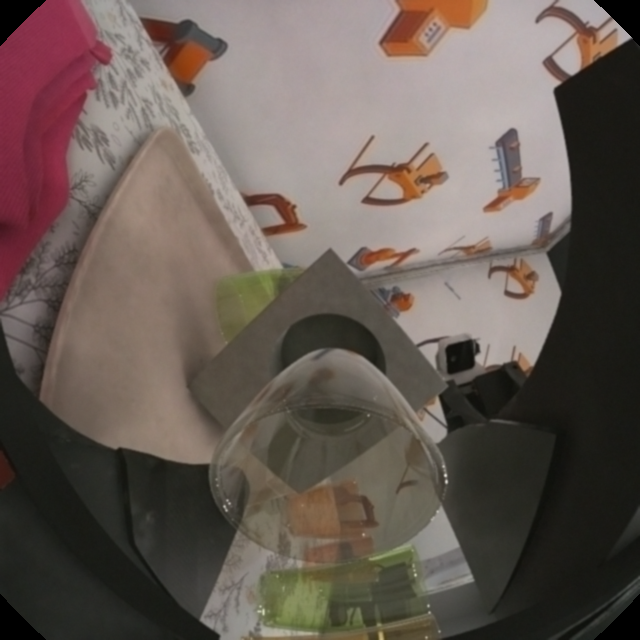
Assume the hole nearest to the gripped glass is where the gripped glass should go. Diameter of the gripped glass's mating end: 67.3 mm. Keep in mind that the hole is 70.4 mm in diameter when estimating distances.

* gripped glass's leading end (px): (332, 395)
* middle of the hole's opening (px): (327, 372)
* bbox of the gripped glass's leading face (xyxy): [282, 347, 382, 436]
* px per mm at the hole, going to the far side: 1.6
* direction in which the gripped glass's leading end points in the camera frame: [0.06, -0.20, 0.98]
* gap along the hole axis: 19.2 mm
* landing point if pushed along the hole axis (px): (333, 383)
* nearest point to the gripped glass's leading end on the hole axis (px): (326, 383)
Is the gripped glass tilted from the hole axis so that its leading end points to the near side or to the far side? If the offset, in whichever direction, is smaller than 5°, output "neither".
neither
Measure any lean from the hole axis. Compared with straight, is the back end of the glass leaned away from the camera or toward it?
Away from the camera
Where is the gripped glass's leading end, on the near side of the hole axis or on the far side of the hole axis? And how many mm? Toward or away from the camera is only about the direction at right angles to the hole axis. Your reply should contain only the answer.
far side, 6.8 mm
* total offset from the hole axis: 7.8 mm
